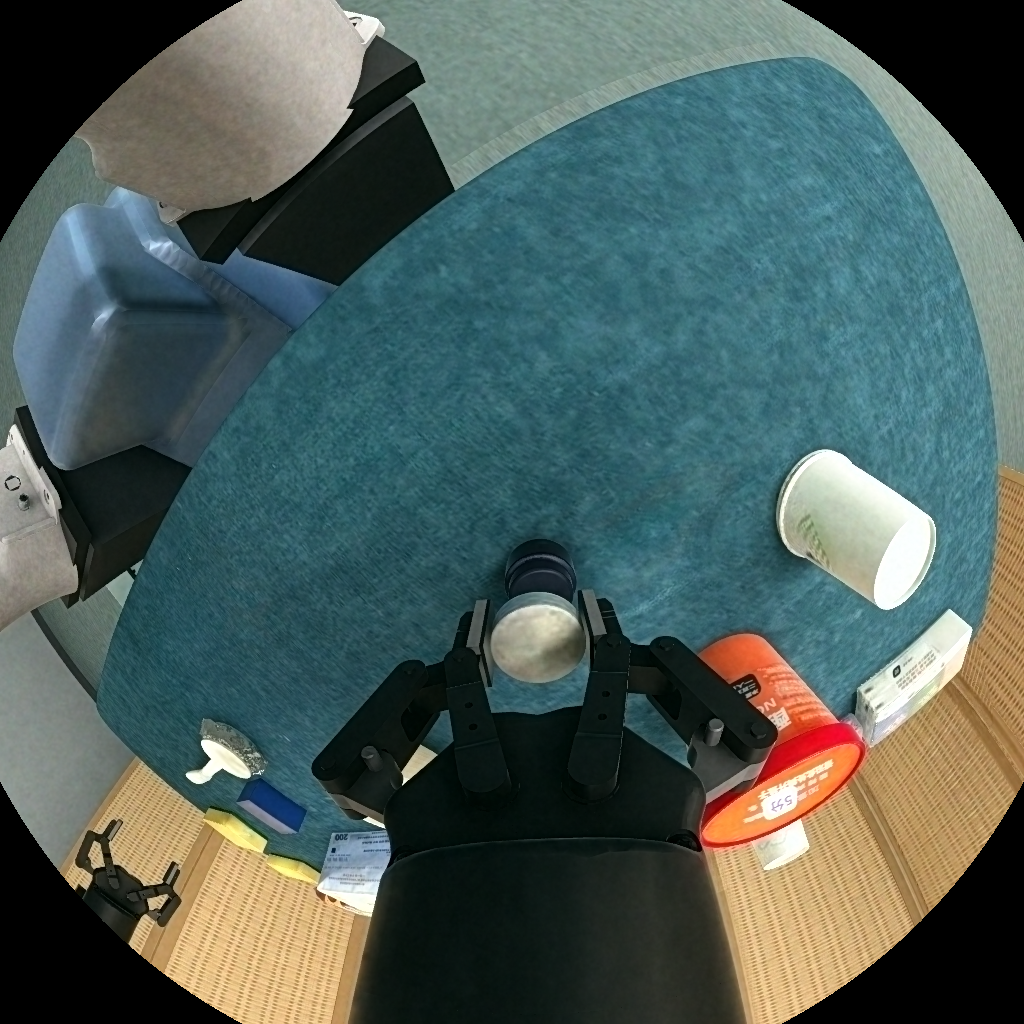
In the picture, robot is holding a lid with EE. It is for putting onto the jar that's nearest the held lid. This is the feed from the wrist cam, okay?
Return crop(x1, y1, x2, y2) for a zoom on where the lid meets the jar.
crop(440, 480, 660, 700)
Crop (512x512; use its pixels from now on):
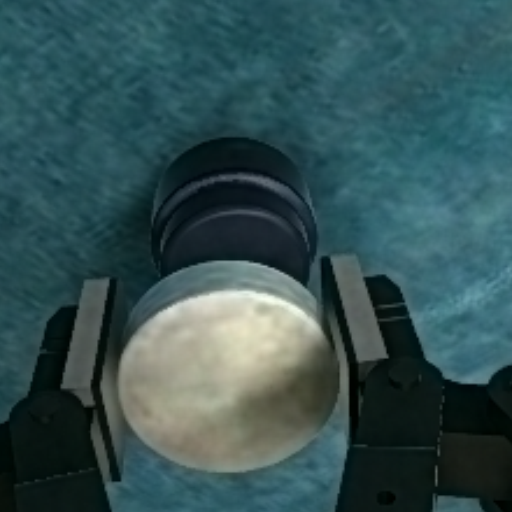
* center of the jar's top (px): [235, 273]
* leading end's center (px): [227, 352]
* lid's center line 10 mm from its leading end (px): [228, 381]
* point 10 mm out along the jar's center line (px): [236, 298]
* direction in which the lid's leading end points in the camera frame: [0.04, -0.27, 0.96]
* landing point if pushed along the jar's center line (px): [224, 253]
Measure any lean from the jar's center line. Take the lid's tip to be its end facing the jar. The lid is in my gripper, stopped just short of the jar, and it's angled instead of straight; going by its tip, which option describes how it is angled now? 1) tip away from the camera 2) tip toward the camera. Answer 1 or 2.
1
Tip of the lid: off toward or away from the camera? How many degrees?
Away, 5.1°
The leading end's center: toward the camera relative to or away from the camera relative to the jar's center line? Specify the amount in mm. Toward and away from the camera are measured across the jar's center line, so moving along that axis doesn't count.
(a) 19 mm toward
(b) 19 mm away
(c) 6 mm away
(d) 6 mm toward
d
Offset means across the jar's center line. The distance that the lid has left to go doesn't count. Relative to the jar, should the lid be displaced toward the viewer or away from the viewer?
Away from the viewer
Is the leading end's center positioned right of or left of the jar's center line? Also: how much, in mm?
left, 2 mm
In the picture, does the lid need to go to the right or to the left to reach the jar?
It needs to go to the right.
